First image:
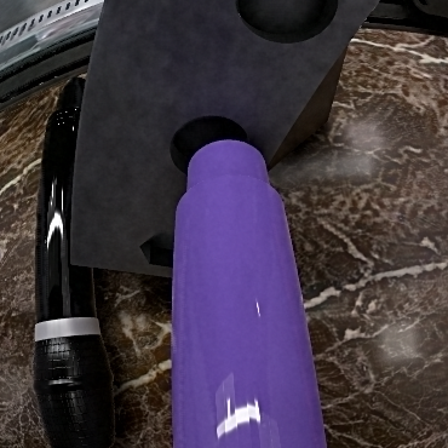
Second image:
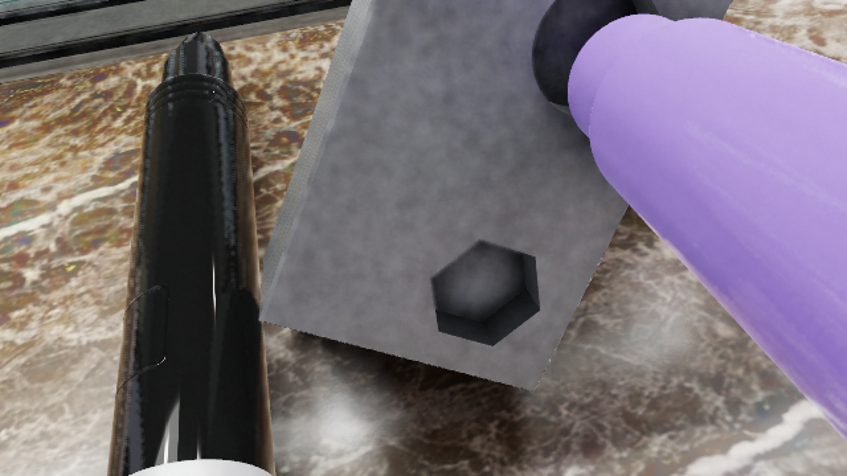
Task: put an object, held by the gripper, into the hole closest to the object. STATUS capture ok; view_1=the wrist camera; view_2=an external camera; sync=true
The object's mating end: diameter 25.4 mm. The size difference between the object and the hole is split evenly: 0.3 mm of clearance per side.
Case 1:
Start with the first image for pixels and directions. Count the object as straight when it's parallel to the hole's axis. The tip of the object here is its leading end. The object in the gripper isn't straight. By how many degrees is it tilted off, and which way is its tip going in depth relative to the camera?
3.9°, tip toward the camera

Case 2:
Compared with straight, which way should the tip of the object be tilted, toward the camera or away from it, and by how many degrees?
Away from the camera, 3.9°

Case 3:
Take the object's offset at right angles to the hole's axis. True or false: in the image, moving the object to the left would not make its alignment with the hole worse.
True

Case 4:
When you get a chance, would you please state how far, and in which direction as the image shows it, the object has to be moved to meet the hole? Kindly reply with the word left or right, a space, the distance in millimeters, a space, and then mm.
left 5.1 mm

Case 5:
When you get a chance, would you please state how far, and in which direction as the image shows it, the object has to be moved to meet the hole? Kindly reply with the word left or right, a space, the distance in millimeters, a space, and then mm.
left 5.1 mm

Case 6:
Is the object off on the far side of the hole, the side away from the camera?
Yes

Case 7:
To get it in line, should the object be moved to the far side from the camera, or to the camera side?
To the camera side, 5.3 mm.

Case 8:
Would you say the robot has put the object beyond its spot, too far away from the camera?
Yes
